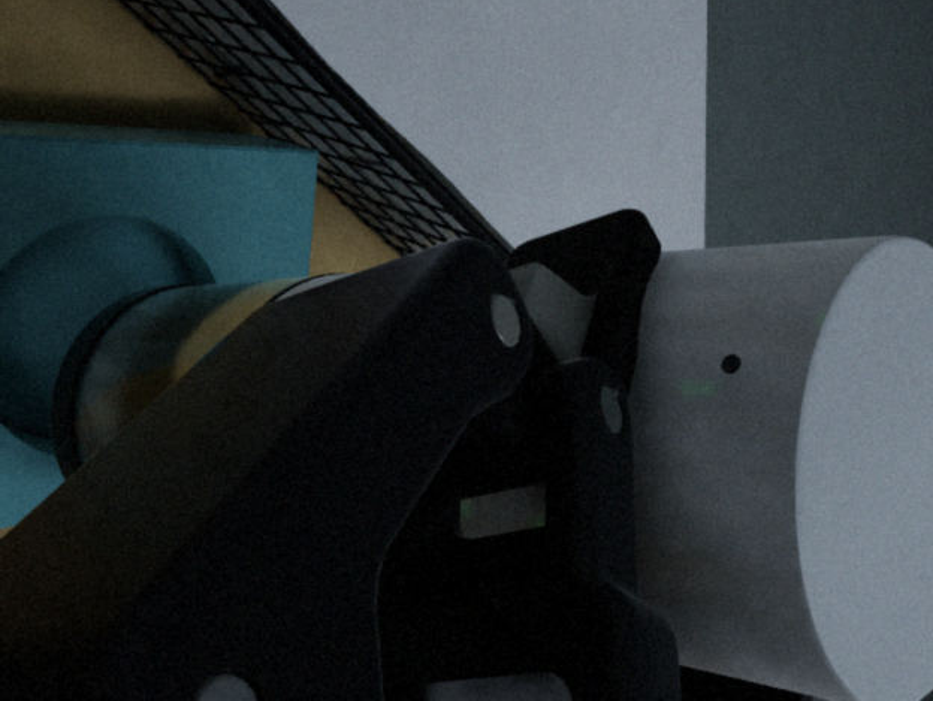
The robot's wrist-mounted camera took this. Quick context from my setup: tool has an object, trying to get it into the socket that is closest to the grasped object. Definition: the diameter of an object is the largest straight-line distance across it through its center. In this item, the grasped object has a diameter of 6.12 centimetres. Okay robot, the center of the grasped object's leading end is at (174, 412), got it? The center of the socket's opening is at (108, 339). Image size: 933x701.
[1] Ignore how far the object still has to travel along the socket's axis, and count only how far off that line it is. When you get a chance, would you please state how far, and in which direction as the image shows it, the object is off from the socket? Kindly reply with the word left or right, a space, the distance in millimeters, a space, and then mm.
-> right 4 mm
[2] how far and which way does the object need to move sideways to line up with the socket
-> 4 mm left
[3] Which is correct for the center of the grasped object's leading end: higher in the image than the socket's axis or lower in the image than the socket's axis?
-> lower
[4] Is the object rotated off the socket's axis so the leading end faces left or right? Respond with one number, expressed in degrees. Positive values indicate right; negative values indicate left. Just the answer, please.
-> -6
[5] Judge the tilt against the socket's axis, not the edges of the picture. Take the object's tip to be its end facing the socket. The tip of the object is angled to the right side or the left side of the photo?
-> It is angled to the left side.
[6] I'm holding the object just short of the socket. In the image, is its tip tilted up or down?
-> Down
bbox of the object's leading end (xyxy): [47, 285, 281, 540]
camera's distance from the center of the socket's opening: 28.4 cm
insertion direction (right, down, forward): [-0.64, -0.26, 0.72]
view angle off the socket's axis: 27°
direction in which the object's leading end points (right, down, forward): [-0.70, 0.01, 0.71]
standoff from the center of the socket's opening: 26 mm
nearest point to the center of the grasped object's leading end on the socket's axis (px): (151, 368)
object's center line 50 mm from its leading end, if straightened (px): (280, 487)
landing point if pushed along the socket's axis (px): (130, 381)
